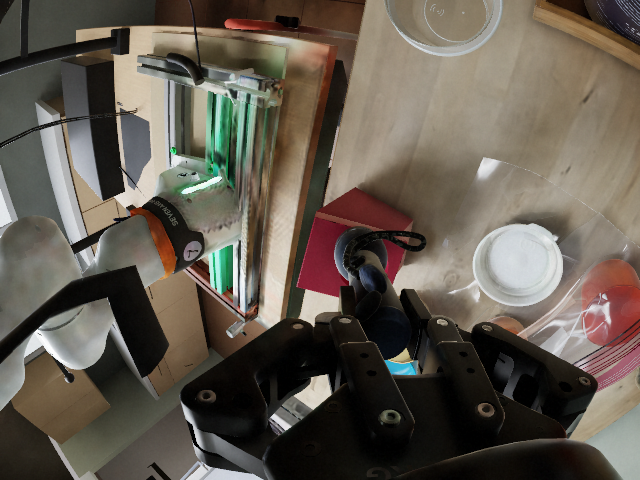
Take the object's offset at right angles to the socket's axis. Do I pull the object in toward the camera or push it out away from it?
Push it out away from the camera, 20.5 mm.

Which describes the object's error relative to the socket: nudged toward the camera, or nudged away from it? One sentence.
It's nudged toward the camera.

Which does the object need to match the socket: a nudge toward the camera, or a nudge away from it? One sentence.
It needs a nudge away from the camera.
